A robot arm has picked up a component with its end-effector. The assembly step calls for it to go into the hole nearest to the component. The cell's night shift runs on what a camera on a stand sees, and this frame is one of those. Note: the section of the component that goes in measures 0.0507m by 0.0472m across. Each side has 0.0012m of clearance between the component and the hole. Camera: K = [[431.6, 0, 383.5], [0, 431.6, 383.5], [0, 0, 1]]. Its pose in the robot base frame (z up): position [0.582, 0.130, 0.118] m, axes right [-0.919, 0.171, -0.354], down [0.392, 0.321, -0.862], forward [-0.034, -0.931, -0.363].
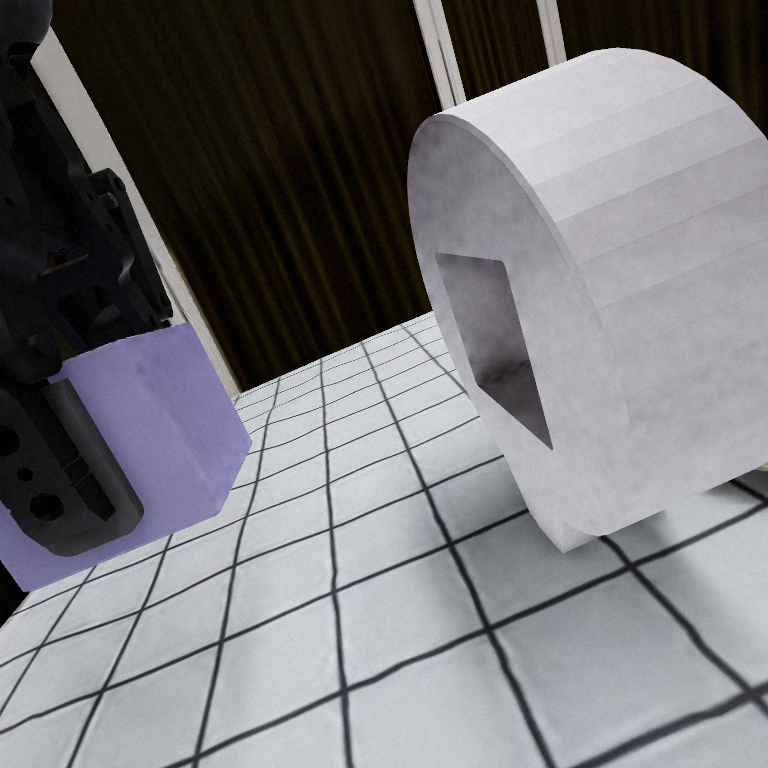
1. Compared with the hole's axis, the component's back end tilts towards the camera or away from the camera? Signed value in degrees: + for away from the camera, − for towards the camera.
0

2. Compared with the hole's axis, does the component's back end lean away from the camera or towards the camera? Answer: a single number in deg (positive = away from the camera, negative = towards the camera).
0

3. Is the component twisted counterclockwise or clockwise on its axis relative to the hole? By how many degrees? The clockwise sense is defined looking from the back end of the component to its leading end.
7 degrees counterclockwise

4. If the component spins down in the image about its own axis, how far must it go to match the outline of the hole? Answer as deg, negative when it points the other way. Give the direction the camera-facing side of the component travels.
7

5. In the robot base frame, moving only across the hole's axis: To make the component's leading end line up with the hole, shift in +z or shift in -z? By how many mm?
12.9 mm -z

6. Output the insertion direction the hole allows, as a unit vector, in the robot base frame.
[-1.00, 0.00, 0.00]

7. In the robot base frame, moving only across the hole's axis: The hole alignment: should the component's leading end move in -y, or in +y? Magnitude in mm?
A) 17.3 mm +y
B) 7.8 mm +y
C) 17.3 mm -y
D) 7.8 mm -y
B

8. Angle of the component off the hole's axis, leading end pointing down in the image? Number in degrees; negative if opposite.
0

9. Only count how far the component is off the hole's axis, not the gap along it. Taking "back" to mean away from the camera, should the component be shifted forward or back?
forward

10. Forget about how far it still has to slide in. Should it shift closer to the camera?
Yes

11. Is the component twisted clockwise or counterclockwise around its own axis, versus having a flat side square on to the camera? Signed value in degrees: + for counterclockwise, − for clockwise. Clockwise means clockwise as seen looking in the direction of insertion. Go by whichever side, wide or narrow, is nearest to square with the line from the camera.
-8

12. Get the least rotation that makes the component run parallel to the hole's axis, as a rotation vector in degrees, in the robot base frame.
[0, 0, 0]

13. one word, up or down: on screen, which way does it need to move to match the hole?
down
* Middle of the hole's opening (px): (486, 339)
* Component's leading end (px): (204, 403)
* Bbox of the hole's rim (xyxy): [433, 251, 554, 452]
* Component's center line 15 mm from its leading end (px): (155, 423)
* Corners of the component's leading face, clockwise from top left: (121, 338), (192, 320), (255, 442), (222, 514)
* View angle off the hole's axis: 74 degrees
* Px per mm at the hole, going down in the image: 3.5
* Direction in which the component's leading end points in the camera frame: [0.92, -0.39, 0.03]
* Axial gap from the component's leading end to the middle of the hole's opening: 81.3 mm
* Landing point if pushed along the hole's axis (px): (463, 293)
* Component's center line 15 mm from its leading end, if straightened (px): (155, 423)
